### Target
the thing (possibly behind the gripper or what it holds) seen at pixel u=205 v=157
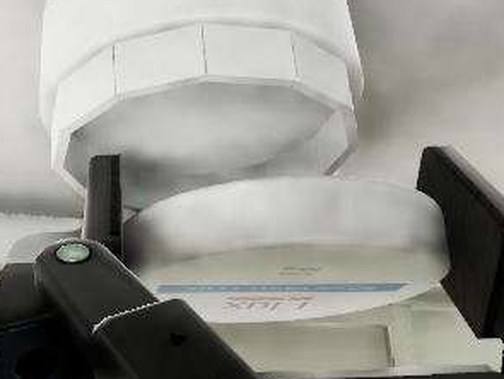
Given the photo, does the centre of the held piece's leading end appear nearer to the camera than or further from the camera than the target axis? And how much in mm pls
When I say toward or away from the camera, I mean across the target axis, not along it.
Further, 17.3 mm
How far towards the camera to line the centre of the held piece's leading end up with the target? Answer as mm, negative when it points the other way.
17.3
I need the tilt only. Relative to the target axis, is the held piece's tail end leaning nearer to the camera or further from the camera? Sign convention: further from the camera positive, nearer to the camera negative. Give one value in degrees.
3
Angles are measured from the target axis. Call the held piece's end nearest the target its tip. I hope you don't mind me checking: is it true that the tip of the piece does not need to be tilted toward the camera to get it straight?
Yes
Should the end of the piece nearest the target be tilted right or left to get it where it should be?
left
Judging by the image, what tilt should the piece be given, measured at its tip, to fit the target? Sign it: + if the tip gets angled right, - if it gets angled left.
-2°
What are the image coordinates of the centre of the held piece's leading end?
(274, 230)
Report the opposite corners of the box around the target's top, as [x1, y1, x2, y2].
[53, 75, 360, 214]
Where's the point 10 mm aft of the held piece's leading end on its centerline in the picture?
(278, 279)
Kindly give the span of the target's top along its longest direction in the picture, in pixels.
307 px
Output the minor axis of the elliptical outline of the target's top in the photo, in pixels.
137 px
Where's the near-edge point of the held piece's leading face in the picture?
(274, 173)
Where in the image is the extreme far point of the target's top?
(216, 213)
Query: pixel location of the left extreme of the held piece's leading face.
(118, 242)
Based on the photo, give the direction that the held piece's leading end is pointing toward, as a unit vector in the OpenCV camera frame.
[-0.04, -0.94, 0.33]
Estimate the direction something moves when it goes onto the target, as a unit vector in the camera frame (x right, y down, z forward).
[-0.06, -0.92, 0.38]
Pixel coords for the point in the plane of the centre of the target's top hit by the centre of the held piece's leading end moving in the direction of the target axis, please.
(269, 187)
